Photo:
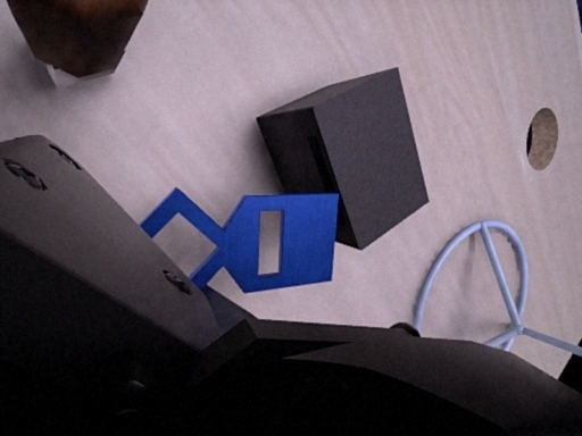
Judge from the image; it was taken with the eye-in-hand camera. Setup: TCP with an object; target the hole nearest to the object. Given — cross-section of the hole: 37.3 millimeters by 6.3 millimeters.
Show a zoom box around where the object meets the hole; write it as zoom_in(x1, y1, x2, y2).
zoom_in(150, 86, 500, 436)
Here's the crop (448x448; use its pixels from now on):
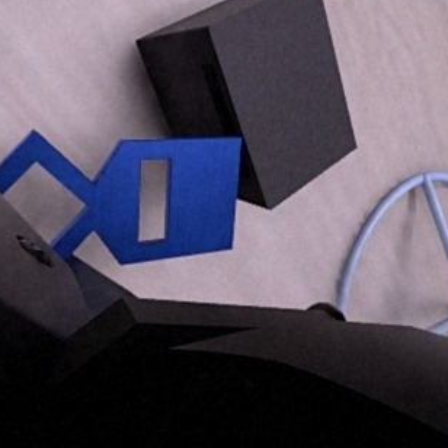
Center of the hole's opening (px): (226, 123)
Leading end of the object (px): (234, 193)
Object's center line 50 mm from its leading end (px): (60, 208)
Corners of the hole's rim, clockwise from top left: (200, 64), (212, 63), (251, 178), (238, 174)
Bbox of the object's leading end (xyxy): [228, 135, 242, 249]
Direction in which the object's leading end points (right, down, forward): [0.91, -0.05, 0.41]
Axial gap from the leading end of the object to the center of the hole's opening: 9.8 mm
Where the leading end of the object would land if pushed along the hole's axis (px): (259, 177)
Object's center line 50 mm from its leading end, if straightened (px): (86, 294)

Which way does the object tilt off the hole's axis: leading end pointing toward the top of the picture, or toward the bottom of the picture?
Down
